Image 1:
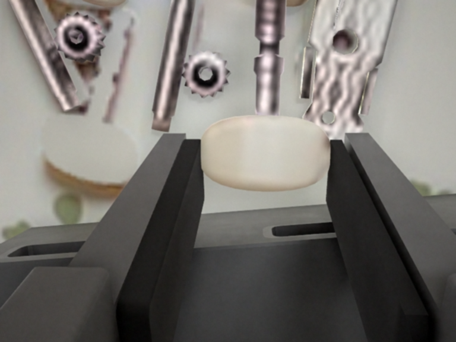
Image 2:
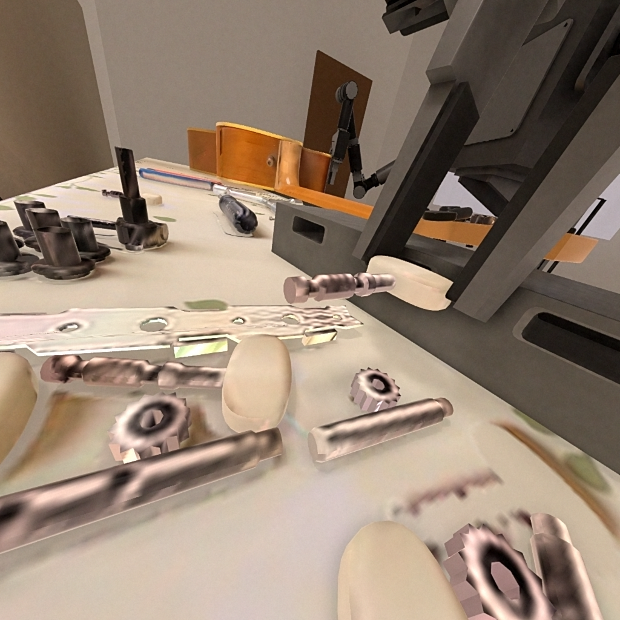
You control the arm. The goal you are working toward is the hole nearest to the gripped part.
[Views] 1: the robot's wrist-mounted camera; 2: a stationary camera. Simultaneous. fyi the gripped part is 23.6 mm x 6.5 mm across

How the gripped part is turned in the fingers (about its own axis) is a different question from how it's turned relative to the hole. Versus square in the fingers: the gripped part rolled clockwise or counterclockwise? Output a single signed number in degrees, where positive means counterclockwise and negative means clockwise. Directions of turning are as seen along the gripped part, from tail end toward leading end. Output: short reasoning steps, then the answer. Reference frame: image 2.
Across its leading end, its midline runs from [416, 289] to [425, 267]
Square in the fingers, that would run from [416, 288] to [426, 267]
So it's rolled about 2° counterclockwise
=> +2
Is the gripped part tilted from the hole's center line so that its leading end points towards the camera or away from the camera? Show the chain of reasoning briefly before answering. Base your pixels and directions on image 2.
Leading end at [421, 278]
30 mm back along its center line: [339, 285]
If it were straight, that would be at [350, 292]
The difference has a component of 10.6 px away from the camera
At about 3.63 px/mm, that's 10.6 / 3.63 = 2.9 mm
Its tail end leans asin(2.9 / 30) = 6° that way, so its leading end points towards the camera
=> Towards
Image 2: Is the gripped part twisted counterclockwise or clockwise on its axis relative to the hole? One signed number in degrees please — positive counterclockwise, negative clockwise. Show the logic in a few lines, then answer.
Across its leading end, its midline runs from [416, 289] to [425, 267]
Matched to the hole, that would run from [416, 288] to [425, 267]
So it's rolled about 1° counterclockwise
=> +1
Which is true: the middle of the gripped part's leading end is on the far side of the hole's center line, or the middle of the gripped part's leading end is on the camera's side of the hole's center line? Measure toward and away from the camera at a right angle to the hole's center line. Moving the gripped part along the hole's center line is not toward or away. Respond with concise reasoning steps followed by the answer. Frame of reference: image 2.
Image 2: leading end at [421, 278], hole at [394, 266]
Image 1: leading end at [263, 190], hole at [338, 226]
Let g be the gap along the axis, d the offset away from image 2's camera, and s the offset downward in image 2
s ≈ 4.9 mm
In image 2 it looks -6.9 mm out along the axis: 0.51 g + 0.86 d - 0.05 s = -6.9
In image 1 it looks 7.1 mm out along the axis: 0.97 g + 0.16 d + 0.2 s = 7.1
Solving: g = 8.4 mm, d = -12.7 mm
=> Camera's side
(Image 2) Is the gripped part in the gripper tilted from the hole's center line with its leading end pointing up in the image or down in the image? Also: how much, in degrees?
Down, 3 deg
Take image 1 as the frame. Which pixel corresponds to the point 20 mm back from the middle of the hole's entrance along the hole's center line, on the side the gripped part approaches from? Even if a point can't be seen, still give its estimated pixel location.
[331, 119]
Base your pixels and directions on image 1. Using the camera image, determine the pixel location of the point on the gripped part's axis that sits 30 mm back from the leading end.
[268, 20]
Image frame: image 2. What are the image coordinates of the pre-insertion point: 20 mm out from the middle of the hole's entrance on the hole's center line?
[357, 270]
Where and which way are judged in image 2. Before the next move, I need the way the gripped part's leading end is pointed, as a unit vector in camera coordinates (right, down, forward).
[0.84, -0.13, 0.53]
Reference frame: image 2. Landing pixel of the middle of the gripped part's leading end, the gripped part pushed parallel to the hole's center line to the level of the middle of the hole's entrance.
[434, 276]
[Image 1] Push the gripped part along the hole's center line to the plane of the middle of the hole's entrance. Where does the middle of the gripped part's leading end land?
[267, 234]
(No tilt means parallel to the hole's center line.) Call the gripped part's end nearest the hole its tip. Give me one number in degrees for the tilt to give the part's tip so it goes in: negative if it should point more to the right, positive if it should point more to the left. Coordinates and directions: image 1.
-6°
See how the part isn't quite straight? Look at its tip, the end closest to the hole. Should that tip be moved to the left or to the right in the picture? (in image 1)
Right
